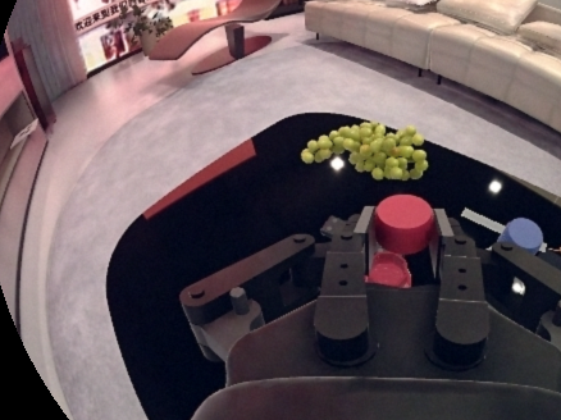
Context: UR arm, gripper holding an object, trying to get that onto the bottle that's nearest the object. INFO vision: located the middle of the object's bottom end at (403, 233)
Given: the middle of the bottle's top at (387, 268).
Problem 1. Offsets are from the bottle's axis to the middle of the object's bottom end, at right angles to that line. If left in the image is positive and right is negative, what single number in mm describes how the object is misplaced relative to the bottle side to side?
-6.6 mm
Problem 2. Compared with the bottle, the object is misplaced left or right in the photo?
Right
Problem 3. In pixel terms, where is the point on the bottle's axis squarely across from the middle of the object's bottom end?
(389, 244)
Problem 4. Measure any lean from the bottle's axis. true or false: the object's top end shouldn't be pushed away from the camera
true
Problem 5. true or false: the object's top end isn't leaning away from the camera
false
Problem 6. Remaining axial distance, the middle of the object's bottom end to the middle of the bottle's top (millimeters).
26.5 mm
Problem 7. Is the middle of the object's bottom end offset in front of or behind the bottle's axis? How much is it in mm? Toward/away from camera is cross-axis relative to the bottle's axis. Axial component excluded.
7.8 mm behind
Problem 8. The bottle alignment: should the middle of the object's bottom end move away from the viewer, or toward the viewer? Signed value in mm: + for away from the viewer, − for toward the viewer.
-7.8
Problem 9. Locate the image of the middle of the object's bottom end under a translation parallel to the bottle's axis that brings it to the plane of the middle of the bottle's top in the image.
(399, 258)
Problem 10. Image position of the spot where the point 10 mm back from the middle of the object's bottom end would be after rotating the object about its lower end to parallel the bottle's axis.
(405, 222)
